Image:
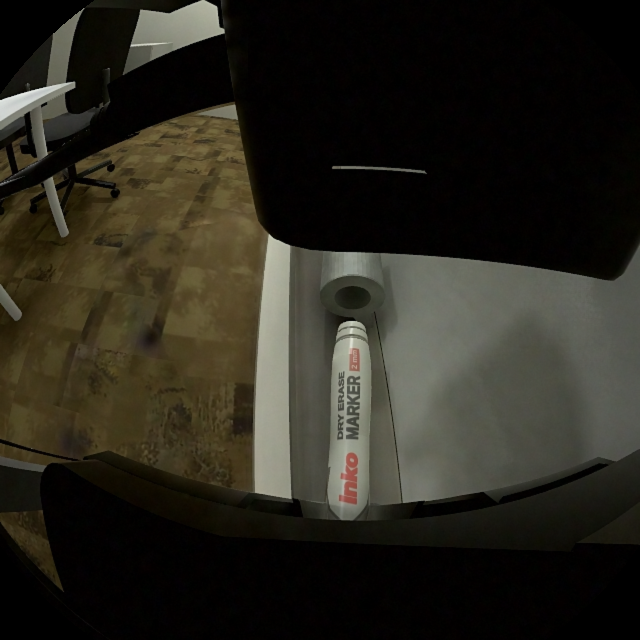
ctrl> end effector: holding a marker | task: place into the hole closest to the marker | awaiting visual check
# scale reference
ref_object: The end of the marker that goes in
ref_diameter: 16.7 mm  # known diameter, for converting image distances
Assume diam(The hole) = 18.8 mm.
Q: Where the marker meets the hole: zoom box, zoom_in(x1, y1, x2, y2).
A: zoom_in(200, 230, 460, 490)
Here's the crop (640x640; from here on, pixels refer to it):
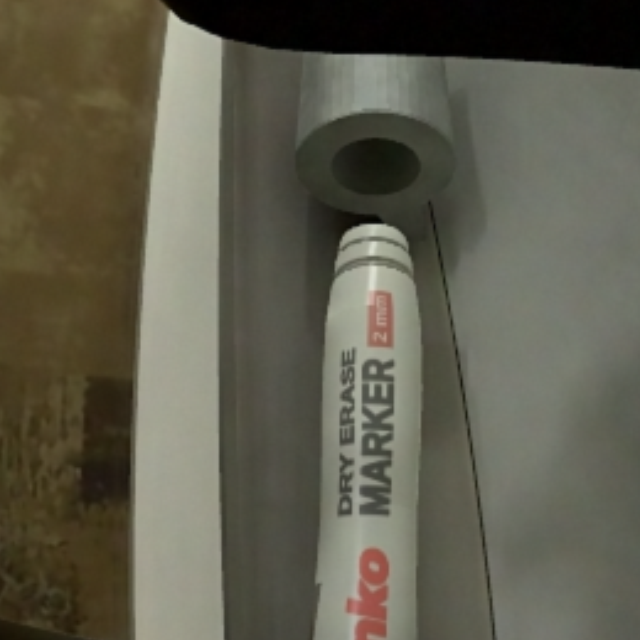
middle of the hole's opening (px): [375, 168]
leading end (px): [373, 244]
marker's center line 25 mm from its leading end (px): [372, 360]
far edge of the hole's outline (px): [375, 195]
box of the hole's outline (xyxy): [331, 138, 420, 195]
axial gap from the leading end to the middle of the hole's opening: 19.5 mm
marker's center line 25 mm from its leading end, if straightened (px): [372, 365]
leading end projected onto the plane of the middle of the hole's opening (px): [373, 166]
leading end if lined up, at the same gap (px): [376, 246]

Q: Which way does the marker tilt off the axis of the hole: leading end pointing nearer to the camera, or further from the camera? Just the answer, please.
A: further

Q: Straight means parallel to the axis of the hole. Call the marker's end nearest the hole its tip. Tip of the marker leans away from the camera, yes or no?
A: Yes
